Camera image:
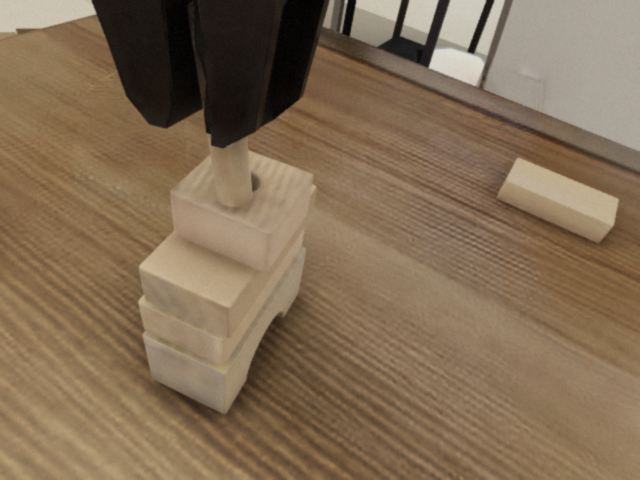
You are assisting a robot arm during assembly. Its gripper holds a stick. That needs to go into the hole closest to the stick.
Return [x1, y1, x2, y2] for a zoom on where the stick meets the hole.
[180, 140, 300, 260]
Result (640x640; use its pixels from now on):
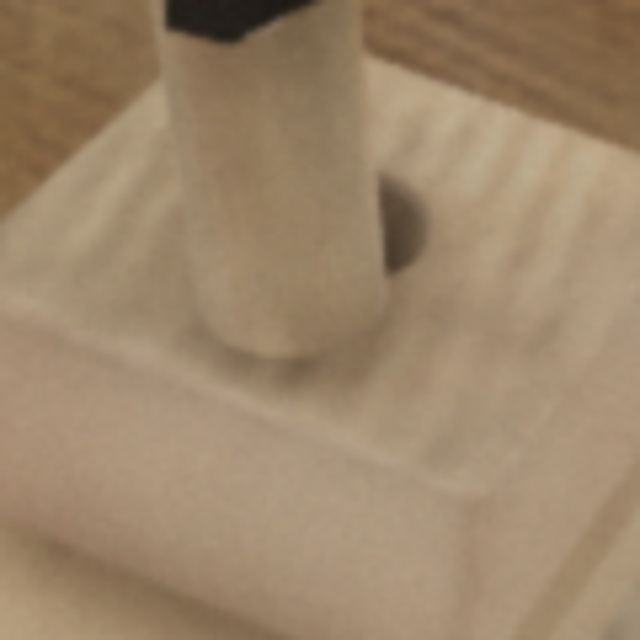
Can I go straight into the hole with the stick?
Not yet. Swing the stick's upper end 6.5 deg right and 3.0 deg towards the camera, pivoting on its bottom. Move the stick 2.0 mm right and 8.6 mm away from the camera. Then push it straight in.
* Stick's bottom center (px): (294, 304)
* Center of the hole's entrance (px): (337, 218)
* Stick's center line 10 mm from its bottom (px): (273, 135)
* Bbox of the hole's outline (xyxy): [245, 162, 429, 276]
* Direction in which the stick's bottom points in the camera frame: [-0.02, 0.73, 0.68]
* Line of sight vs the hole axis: 51.6 deg
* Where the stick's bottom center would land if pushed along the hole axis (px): (294, 322)
